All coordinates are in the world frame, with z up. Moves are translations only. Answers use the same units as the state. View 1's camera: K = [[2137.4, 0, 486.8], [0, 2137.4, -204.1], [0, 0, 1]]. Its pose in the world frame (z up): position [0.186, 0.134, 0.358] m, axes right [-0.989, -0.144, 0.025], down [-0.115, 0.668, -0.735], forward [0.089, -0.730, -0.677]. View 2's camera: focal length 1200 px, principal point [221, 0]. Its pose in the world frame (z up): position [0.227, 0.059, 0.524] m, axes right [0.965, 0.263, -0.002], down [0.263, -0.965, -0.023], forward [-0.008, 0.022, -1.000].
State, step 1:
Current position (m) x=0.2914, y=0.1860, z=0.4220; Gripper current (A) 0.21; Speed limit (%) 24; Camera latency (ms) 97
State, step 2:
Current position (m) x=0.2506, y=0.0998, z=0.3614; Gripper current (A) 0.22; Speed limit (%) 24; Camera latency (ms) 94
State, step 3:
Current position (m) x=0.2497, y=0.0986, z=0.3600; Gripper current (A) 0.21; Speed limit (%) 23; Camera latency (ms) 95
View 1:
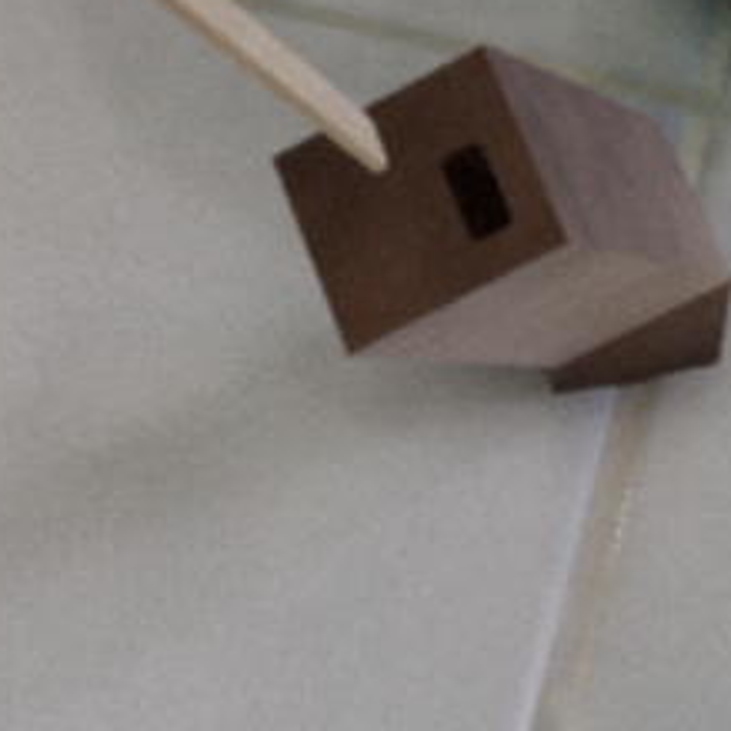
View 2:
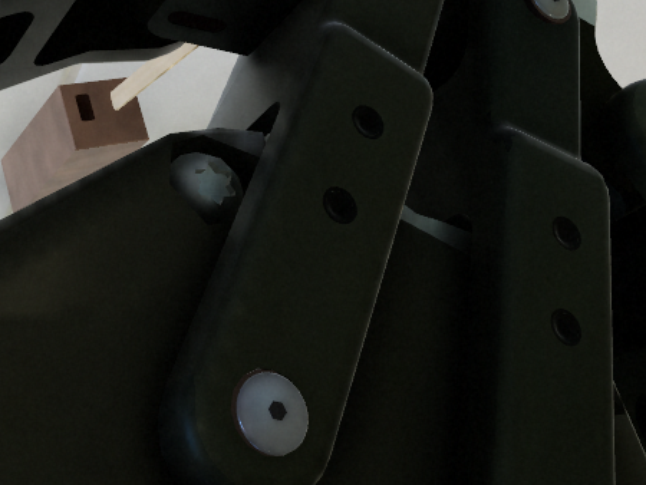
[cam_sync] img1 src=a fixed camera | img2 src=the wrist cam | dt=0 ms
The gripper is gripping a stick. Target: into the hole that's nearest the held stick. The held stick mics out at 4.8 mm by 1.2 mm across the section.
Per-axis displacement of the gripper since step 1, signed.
x=-0.0417, y=-0.0874, z=-0.0620

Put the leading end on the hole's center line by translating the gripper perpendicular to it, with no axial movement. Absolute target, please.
x=0.2458, y=0.1008, z=0.3599

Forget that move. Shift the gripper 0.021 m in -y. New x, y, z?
x=0.2497, y=0.0776, z=0.3600
